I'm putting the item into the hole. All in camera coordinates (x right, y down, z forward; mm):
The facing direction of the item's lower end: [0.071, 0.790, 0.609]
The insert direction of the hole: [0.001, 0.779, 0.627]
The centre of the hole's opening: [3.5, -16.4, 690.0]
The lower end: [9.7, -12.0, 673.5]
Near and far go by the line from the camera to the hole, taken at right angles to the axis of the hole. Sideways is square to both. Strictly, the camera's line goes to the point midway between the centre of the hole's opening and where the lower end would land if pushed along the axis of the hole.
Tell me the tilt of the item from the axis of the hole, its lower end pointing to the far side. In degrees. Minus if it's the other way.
-1
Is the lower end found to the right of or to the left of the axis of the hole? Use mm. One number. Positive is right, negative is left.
6.4
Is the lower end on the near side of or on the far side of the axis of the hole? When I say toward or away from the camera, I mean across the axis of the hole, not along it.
Near side
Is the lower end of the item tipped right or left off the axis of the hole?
Right
